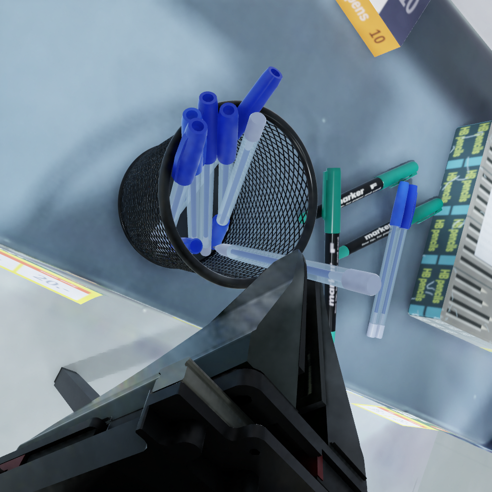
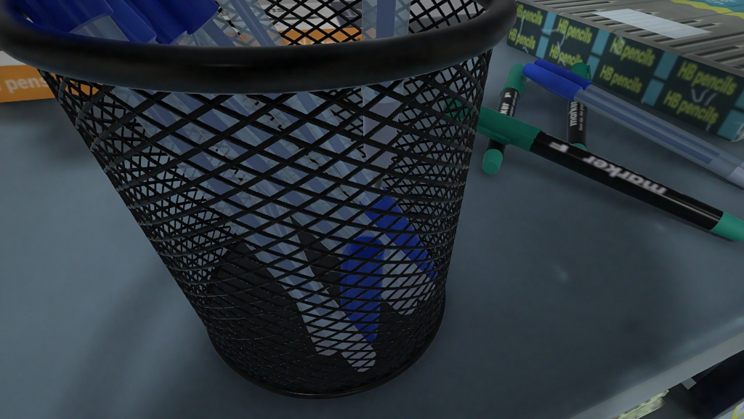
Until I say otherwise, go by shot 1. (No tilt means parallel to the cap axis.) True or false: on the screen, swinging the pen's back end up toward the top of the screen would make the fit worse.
False
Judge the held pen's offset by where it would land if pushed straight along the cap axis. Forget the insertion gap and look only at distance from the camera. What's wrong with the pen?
Too far from the camera.
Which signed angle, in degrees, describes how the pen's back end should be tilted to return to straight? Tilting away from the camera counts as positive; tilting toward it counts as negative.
+4.3°
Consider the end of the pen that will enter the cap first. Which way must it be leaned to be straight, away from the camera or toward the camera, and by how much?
Toward the camera, 4.3°
